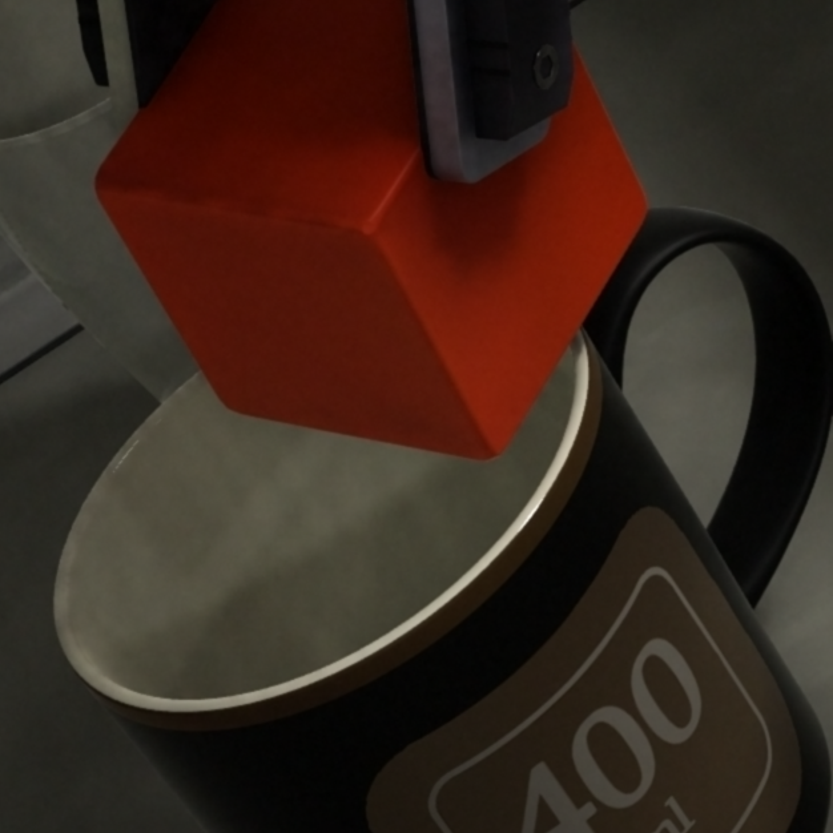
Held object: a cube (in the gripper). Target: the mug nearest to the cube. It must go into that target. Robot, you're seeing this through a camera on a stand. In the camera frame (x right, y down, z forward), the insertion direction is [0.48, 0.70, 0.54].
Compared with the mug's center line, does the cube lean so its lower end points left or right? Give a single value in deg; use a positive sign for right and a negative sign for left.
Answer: -3
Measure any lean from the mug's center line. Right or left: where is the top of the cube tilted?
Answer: right
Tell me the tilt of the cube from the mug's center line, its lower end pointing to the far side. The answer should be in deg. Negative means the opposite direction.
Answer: 11
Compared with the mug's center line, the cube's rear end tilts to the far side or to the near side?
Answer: near side
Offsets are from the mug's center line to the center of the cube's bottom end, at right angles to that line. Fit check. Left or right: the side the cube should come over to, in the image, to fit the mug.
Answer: Left
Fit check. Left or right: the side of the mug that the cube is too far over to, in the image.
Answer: Right
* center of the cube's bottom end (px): (438, 311)
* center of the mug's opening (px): (313, 479)
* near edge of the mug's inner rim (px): (402, 623)
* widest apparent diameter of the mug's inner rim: 579 px
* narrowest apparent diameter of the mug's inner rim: 315 px
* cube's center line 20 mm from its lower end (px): (389, 219)
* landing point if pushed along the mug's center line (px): (478, 373)
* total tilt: 11 deg
